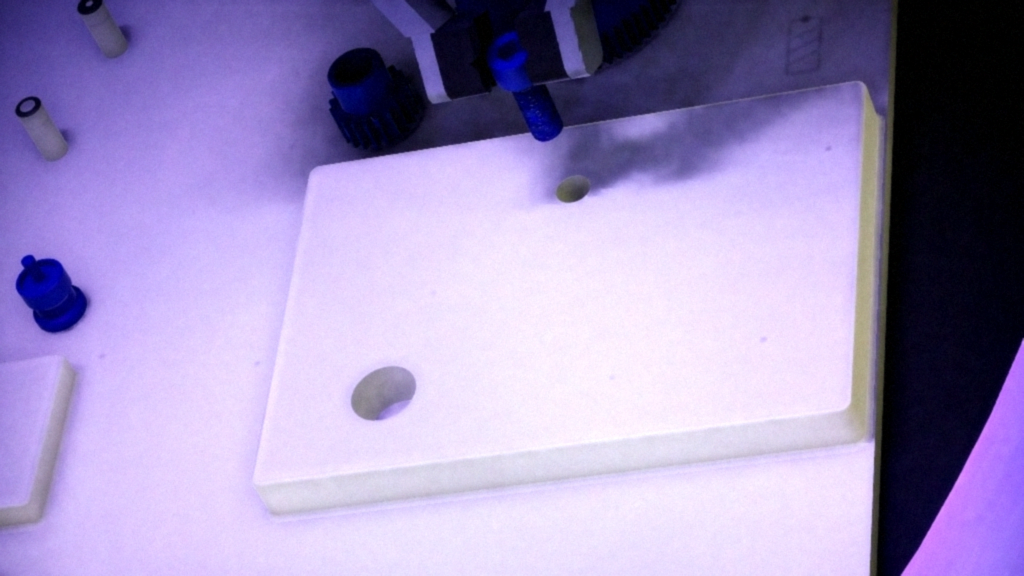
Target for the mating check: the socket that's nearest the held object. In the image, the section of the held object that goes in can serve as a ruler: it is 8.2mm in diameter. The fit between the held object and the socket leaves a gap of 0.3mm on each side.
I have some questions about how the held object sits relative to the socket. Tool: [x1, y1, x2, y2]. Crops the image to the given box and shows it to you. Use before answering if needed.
[430, 20, 660, 250]
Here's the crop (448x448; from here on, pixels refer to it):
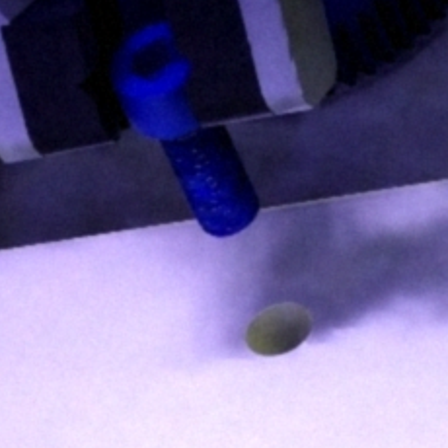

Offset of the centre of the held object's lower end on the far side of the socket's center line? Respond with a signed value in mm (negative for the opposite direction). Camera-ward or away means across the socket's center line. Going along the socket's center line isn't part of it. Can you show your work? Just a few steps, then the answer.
Lower end at (229, 213), socket at (278, 328)
Gap along the axis ≈ 24.9 mm
Pushed straight in, it lands at (290, 342)
Its miss has a component of 17.5 px to the near side
Scale that way ≈ 5.32 px/mm
Offset = 17.5 / 5.32 = 3.3 mm
=> -3.3

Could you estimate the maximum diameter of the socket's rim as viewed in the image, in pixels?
69 px

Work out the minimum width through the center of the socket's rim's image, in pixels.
47 px

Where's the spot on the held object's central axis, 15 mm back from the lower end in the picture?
(190, 132)

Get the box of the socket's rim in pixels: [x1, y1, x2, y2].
[245, 302, 311, 355]

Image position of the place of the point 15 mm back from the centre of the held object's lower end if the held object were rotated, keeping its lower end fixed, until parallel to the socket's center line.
(192, 132)
